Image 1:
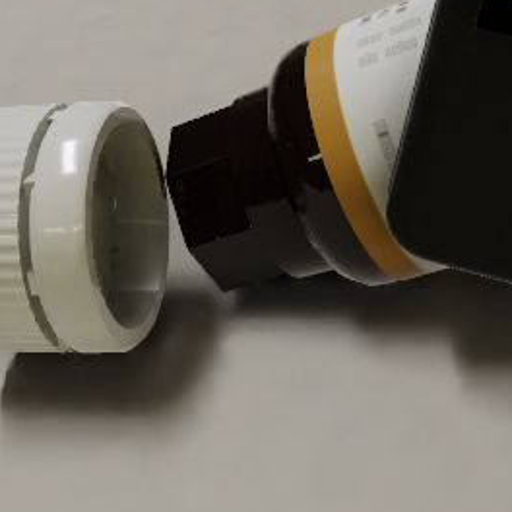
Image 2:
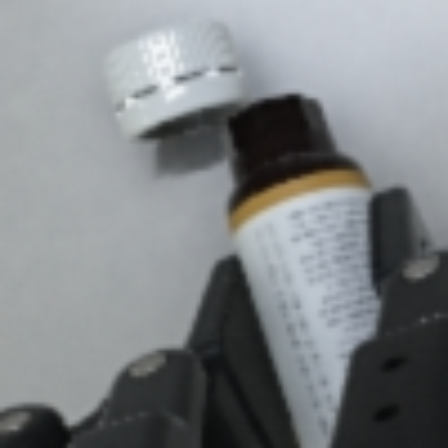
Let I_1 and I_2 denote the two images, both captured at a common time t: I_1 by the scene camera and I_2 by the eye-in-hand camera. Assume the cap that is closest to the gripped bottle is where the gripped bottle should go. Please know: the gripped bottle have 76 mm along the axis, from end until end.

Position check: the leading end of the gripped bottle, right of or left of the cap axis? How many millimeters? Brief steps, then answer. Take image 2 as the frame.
Leading end at [270, 119], cap at [190, 122]
Gap along the axis ≈ 3.6 mm
Pushed straight in, it lands at [262, 100]
Its miss has a component of 75.6 px right
Scale that way ≈ 5.89 px/mm
Offset = 75.6 / 5.89 = 12.8 mm
So: 12.8 mm right

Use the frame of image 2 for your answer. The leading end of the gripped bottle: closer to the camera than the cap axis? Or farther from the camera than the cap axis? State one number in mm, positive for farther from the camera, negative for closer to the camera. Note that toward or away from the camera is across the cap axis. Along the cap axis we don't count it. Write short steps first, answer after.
Image 2: leading end at [270, 119], cap at [190, 122]
Image 1: leading end at [210, 206], cap at [130, 224]
Let g be the gap along the axis, d the offset away from image 2's camera, and s the offset to the right in image 2
s ≈ 12.8 mm
In image 2 it looks 3.9 mm out along the axis: 0.99 g + 0.16 d - 0.01 s = 3.9
In image 1 it looks -1.6 mm across the axis (down is positive): 0.95 d - 0.33 s = -1.6
Solving: g = 3.6 mm, d = 2.8 mm
So: 2.8

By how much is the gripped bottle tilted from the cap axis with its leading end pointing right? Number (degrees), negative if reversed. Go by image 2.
2

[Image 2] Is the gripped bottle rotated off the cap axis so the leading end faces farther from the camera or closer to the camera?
farther
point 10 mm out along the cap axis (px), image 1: [236, 221]
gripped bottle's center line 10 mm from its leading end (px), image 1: [300, 176]
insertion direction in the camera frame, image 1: [-0.93, 0.08, 0.36]
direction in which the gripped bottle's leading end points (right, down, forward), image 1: [-0.84, 0.35, 0.42]
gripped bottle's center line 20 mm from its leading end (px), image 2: [306, 223]
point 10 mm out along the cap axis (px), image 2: [209, 177]
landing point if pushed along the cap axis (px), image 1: [176, 207]

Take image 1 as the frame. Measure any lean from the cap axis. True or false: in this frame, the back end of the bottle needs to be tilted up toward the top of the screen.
False

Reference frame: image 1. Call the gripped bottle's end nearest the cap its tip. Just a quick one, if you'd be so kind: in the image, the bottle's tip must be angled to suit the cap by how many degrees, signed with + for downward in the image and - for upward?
-15°
